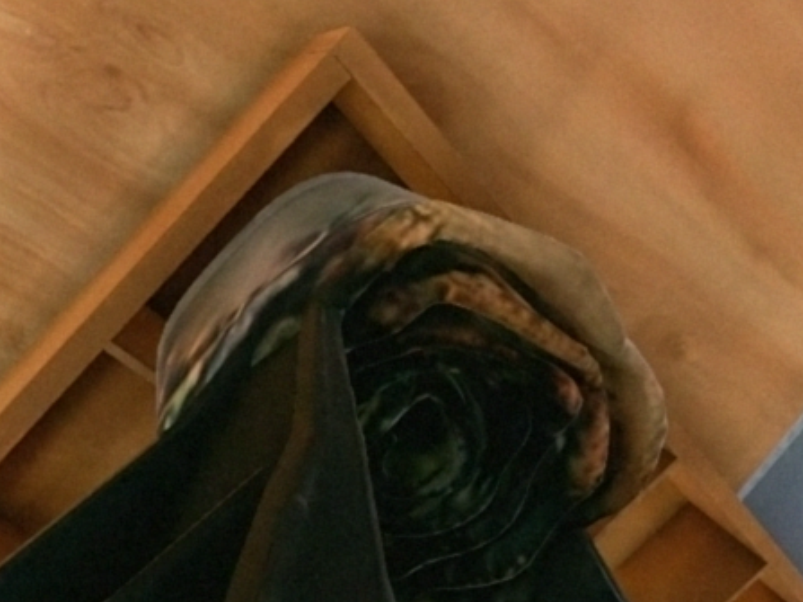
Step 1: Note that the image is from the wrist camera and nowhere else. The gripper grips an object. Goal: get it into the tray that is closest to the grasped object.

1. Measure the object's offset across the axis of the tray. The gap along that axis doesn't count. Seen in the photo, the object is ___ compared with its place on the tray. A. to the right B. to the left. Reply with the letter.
B

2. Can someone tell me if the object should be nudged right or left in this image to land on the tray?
It should be nudged right.

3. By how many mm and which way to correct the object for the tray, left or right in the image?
2.9 mm right

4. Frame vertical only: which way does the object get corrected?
Toward the top
